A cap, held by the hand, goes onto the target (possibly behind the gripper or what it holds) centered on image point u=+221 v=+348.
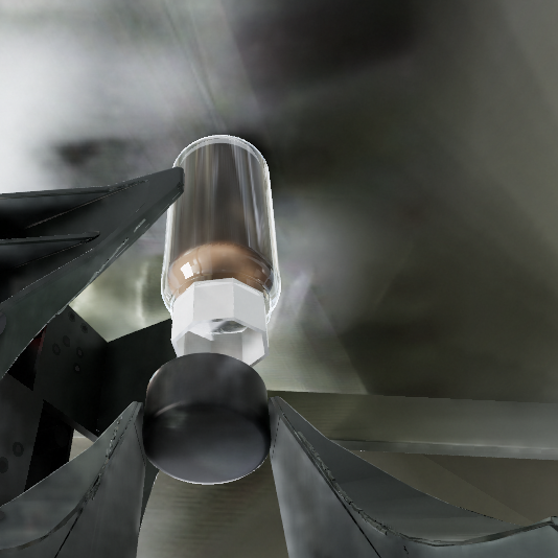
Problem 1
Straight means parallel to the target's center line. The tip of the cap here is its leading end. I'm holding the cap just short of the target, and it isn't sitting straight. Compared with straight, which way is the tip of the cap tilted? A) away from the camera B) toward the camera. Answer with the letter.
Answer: A
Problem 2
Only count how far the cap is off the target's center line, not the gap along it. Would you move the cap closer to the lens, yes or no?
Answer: Yes
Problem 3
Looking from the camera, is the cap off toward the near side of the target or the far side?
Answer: Far side
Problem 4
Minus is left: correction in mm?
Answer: 4.4 mm
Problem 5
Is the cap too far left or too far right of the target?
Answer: left
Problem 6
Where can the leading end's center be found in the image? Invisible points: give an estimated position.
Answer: [206, 397]
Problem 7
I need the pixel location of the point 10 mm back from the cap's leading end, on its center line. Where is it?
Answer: [206, 421]
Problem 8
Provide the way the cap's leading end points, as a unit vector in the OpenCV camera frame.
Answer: [0.05, -0.61, 0.79]
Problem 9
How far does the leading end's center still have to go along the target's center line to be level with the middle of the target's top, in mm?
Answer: 13.4 mm
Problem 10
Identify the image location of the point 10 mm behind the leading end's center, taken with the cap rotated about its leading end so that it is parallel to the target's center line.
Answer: [206, 426]
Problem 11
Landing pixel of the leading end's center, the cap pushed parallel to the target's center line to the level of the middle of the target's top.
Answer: [207, 360]
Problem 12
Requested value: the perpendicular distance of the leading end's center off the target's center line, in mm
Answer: 8.0
